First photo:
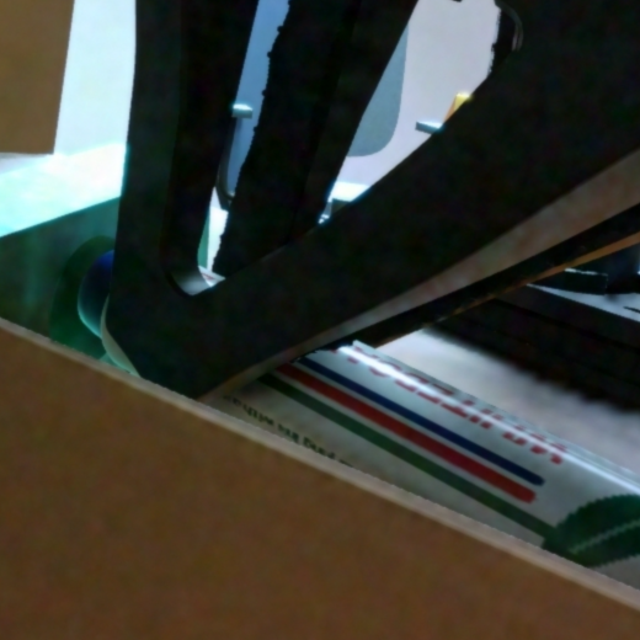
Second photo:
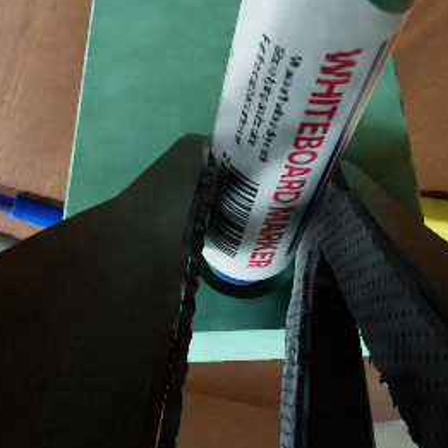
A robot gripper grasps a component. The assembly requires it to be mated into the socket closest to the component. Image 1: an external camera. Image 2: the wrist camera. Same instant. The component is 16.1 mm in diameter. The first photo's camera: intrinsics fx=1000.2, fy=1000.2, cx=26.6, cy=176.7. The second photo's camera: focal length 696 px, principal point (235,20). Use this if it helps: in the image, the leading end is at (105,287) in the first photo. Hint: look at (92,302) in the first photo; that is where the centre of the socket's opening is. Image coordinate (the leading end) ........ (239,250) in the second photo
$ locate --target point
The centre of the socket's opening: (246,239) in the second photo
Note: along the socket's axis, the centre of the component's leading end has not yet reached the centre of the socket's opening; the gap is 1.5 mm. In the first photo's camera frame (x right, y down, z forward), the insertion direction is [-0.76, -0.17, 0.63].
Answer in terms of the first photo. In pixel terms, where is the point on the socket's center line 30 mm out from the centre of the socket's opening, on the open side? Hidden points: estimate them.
(294,364)
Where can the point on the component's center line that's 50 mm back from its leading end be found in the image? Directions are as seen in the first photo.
(436,466)
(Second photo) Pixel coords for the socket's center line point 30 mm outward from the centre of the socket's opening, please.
(230,158)
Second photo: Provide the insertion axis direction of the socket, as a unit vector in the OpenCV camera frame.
[0.08, 0.60, 0.80]
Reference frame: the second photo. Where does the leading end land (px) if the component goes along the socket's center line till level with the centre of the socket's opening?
(240,253)
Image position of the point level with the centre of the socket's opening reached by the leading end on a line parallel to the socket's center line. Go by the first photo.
(97,284)
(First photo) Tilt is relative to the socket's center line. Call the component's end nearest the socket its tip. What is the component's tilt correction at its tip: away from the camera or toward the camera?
The tip needs 9° toward the camera.
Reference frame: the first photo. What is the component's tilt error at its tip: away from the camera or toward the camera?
The tip is off by 9° away from the camera.
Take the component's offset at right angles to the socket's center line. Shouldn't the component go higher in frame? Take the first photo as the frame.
No
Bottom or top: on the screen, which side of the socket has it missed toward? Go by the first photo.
top
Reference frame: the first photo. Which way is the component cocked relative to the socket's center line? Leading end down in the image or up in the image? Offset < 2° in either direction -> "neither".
up
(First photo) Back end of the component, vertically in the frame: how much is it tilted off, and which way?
9°, down
